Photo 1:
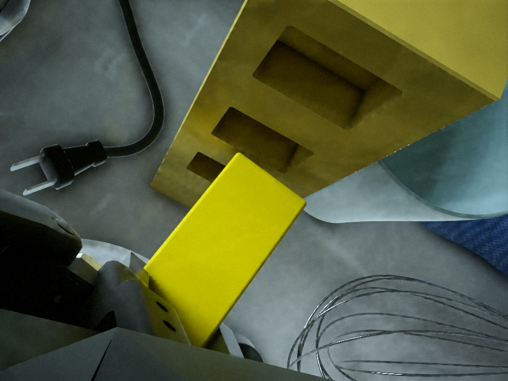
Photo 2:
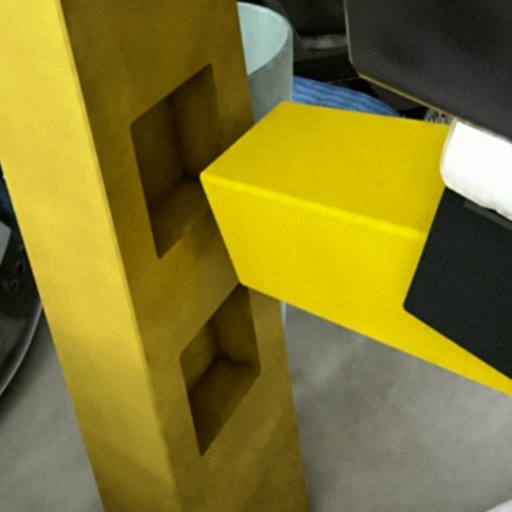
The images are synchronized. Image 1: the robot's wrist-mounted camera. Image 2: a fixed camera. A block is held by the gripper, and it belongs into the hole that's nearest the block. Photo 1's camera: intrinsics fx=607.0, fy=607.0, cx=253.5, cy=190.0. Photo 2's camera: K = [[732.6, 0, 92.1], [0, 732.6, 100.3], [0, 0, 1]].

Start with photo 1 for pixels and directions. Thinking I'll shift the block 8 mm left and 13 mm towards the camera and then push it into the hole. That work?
Not yet. Swing the block's rear end 11 degrees right and 6 degrees away from the camera, pivoting on its leading end. Turn it 8 degrees clockwise, as seen from its rear end. Then make that move, and slide it straight in.
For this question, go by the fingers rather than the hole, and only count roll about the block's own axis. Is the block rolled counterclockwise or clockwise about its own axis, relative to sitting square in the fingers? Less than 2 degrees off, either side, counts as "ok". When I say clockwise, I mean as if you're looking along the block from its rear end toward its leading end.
Counterclockwise
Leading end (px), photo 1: [264, 190]
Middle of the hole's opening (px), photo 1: [259, 142]
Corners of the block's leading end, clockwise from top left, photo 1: [238, 149], [309, 201], [287, 227], [225, 181]
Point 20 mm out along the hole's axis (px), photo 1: [232, 198]
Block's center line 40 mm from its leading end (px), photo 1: [190, 287]
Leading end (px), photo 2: [260, 191]
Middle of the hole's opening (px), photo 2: [185, 158]
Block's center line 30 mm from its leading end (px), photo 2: [398, 229]
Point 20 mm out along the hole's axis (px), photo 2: [280, 175]
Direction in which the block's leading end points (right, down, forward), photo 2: [-0.59, -0.11, 0.80]
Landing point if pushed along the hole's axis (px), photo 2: [219, 183]
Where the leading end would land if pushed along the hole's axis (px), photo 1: [276, 166]
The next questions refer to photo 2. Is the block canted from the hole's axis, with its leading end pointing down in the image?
No
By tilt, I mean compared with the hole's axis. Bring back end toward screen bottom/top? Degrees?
Toward screen top, 3°
